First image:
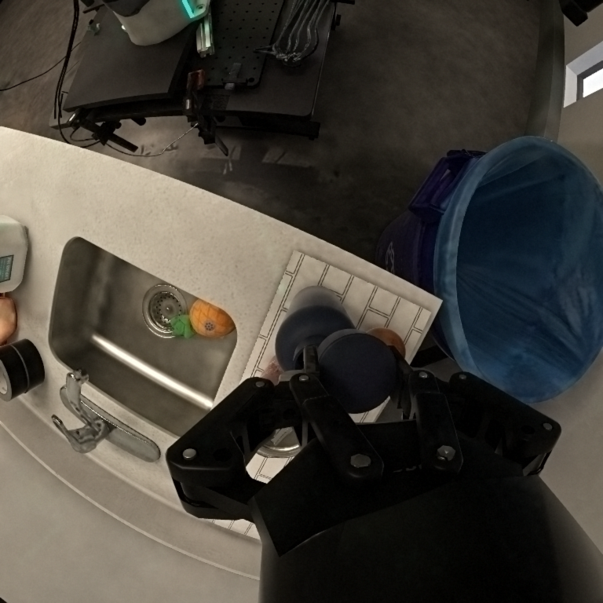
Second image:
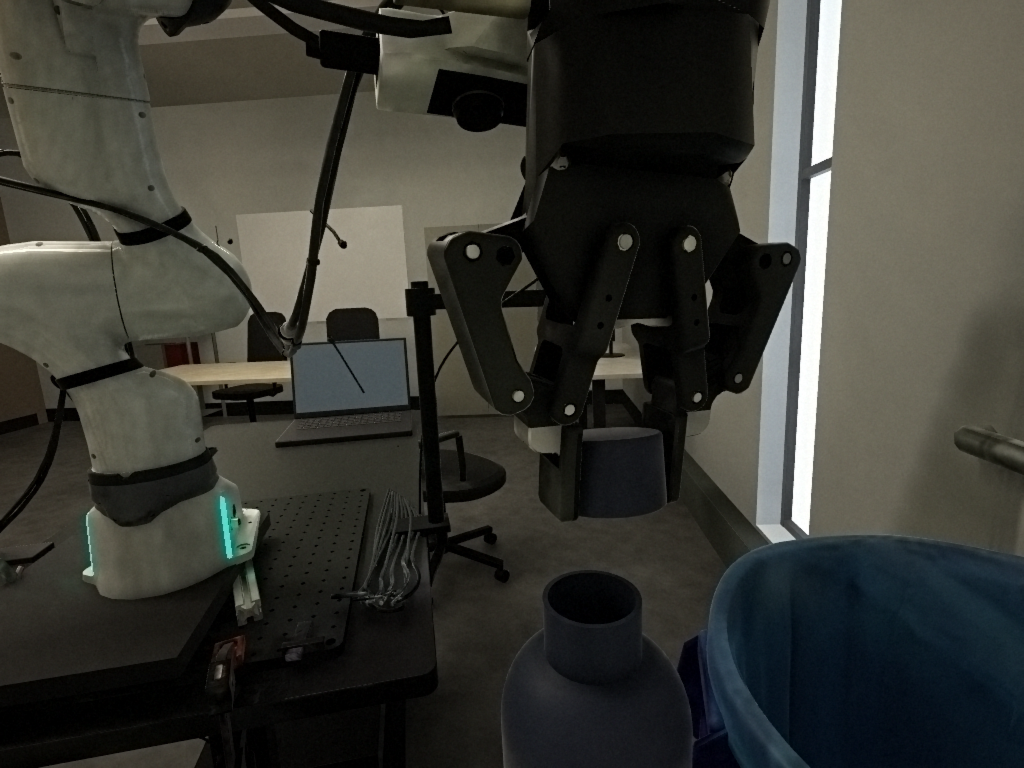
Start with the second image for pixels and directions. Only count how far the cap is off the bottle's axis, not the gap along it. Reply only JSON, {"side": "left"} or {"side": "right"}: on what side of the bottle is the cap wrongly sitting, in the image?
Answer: {"side": "right"}

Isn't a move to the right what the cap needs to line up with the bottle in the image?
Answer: No

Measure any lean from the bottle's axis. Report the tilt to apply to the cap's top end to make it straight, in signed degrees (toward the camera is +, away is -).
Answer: +9°

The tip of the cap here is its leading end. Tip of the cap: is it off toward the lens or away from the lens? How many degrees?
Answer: Toward the lens, 9°

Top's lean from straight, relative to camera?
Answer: 9° away from the camera.

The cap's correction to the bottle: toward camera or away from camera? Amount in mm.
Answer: Toward camera, 21 mm.

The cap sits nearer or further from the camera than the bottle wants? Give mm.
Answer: Further, 21 mm.

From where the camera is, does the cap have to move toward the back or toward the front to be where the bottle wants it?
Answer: front

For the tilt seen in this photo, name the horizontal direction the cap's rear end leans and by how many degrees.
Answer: Left, 3°

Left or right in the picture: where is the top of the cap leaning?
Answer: Left
